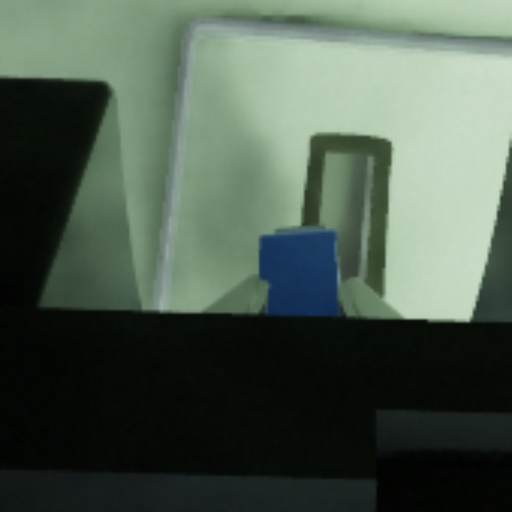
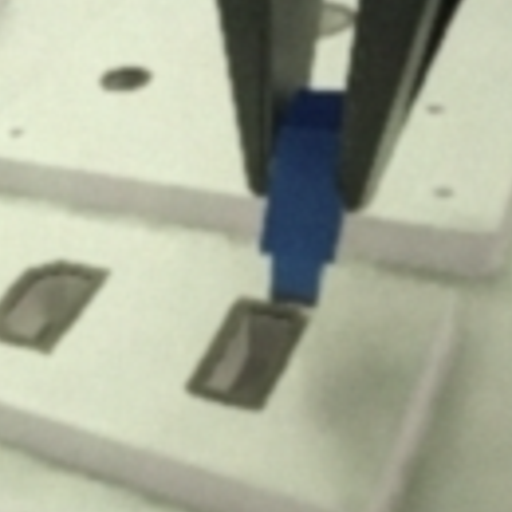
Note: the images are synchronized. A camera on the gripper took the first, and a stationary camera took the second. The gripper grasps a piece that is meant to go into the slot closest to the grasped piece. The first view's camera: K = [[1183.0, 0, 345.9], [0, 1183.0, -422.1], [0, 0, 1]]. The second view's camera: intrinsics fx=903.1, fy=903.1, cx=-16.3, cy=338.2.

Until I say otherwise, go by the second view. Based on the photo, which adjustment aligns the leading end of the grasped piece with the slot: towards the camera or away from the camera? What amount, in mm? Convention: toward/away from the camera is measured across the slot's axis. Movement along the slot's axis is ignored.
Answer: towards, 4.0 mm
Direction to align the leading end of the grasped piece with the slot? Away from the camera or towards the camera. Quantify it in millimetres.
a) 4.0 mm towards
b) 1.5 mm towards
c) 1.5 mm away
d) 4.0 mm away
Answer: a
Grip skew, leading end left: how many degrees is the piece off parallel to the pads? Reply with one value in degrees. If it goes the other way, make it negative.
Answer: 1
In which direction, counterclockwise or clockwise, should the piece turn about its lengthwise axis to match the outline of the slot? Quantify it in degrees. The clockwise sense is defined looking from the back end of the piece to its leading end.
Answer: clockwise, 9°
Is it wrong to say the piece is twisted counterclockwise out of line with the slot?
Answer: No
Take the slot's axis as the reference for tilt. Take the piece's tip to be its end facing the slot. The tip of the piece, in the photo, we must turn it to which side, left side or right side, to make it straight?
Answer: right
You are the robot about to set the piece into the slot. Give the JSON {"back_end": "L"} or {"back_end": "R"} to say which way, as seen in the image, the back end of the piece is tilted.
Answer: {"back_end": "R"}
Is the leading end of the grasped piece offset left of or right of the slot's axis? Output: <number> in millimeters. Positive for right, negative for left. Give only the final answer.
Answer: 7.4
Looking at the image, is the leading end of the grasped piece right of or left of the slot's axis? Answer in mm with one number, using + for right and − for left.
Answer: 7.4
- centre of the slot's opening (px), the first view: (344, 226)
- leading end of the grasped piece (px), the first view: (304, 304)
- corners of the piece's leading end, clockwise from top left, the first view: (275, 228), (325, 224), (334, 383), (282, 387)
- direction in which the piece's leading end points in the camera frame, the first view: [-0.02, 0.29, 0.96]
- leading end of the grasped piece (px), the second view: (303, 263)
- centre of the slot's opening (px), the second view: (249, 350)
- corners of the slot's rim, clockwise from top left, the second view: (248, 307), (294, 317), (250, 398), (202, 385)
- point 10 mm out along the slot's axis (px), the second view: (249, 301)
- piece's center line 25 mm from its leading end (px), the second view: (321, 114)
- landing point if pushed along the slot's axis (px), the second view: (299, 334)
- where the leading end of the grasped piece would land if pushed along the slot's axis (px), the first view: (300, 271)
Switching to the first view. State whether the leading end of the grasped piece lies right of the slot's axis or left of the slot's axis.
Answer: left
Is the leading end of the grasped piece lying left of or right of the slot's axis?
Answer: left
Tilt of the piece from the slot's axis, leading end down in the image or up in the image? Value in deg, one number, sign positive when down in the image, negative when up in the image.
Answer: 2
